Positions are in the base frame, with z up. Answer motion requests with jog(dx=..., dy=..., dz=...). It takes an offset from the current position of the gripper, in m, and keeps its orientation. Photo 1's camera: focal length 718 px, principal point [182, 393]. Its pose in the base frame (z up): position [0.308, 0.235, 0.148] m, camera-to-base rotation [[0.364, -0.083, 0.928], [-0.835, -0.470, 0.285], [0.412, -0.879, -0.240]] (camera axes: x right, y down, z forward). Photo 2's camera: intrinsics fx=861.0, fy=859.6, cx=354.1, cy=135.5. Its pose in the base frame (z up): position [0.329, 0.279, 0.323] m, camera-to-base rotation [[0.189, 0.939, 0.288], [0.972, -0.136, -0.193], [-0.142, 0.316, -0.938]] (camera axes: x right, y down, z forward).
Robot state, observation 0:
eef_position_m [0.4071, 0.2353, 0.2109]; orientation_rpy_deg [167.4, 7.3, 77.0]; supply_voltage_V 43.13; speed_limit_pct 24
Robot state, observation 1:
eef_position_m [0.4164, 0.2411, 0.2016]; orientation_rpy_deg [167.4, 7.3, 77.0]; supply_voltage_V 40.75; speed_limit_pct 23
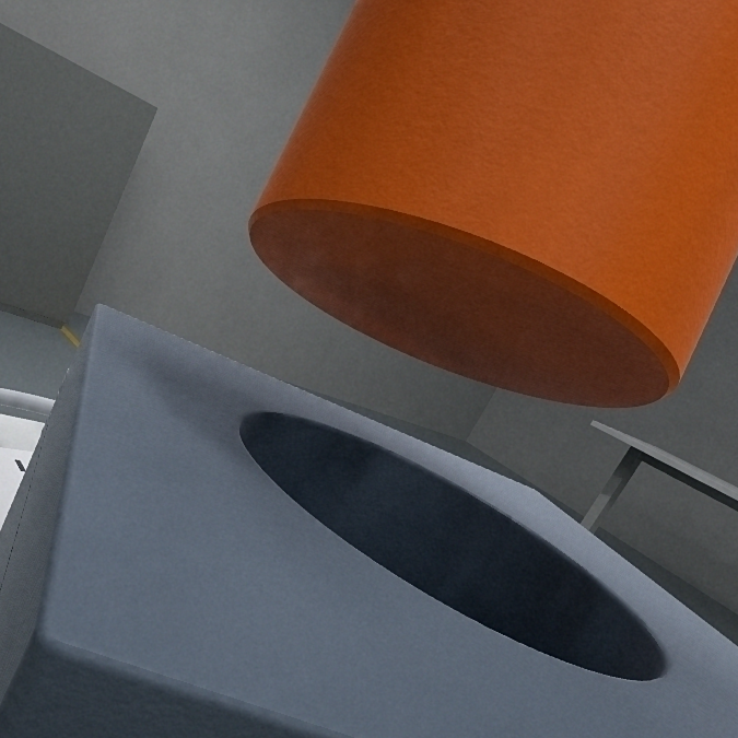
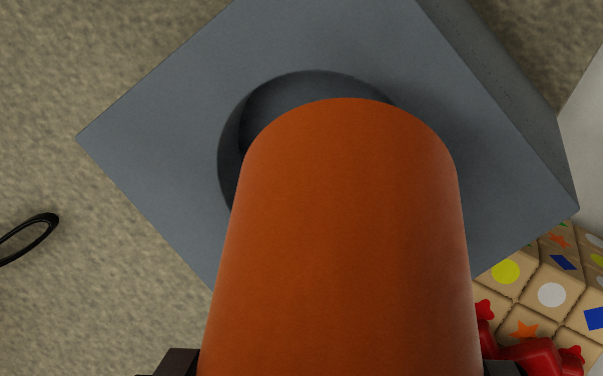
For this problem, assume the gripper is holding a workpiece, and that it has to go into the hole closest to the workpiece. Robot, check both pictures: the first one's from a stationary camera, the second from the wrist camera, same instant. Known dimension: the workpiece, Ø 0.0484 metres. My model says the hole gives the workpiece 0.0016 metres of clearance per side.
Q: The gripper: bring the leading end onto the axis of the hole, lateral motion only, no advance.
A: jog(dx=0.0028, dy=-0.0113, dz=0.0000)
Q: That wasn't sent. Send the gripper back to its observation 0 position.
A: jog(dx=-0.0093, dy=-0.0058, dz=0.0093)
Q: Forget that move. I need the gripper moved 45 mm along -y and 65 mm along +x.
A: jog(dx=0.0650, dy=-0.0450, dz=0.0000)
